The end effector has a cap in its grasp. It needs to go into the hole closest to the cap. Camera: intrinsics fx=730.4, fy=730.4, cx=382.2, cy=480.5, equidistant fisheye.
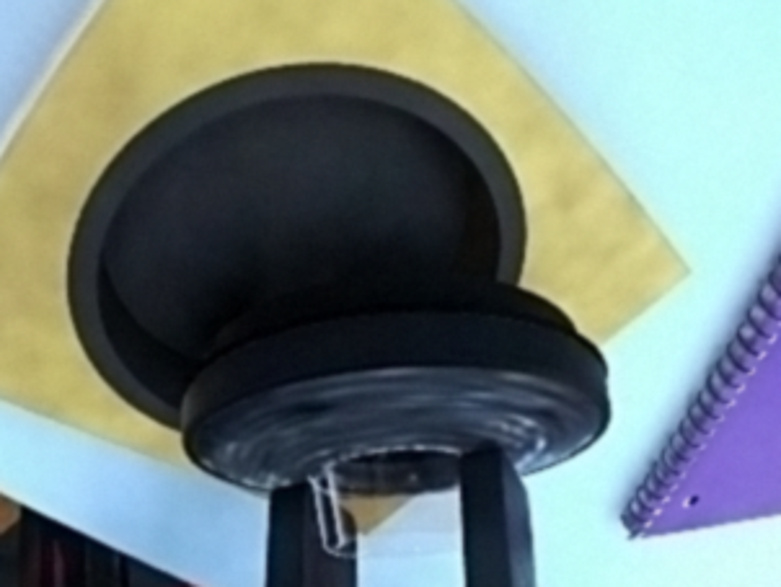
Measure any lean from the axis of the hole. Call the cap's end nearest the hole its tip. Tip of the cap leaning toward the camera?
Yes

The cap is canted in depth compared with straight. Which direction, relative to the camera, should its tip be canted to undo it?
Away from the camera

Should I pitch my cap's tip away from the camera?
Yes.

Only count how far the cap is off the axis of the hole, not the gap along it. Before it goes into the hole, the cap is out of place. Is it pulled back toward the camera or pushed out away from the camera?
Pushed out

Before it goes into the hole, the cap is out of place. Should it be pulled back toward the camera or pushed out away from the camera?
Pulled back

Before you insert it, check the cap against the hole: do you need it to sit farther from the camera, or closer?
Closer

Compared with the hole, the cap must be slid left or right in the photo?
Left

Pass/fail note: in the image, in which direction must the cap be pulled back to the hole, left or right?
Left

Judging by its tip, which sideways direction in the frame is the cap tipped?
Right

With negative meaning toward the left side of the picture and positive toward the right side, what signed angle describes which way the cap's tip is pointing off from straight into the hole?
+14°
